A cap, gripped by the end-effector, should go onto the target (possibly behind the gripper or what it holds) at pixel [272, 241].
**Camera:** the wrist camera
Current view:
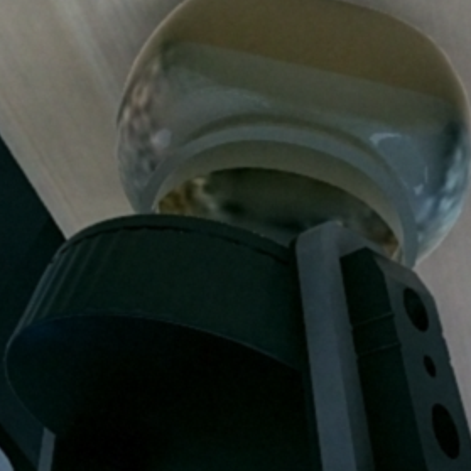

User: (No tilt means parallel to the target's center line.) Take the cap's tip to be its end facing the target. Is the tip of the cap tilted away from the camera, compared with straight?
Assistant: No

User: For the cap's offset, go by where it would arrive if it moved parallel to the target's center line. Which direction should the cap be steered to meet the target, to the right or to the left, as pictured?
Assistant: It should be steered to the right.

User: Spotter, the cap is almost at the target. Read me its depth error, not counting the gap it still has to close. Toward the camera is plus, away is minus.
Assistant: -5 mm

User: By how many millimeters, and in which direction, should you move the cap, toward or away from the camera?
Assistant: 5 mm toward the camera

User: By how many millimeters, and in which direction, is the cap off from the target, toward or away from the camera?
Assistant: 5 mm away from the camera
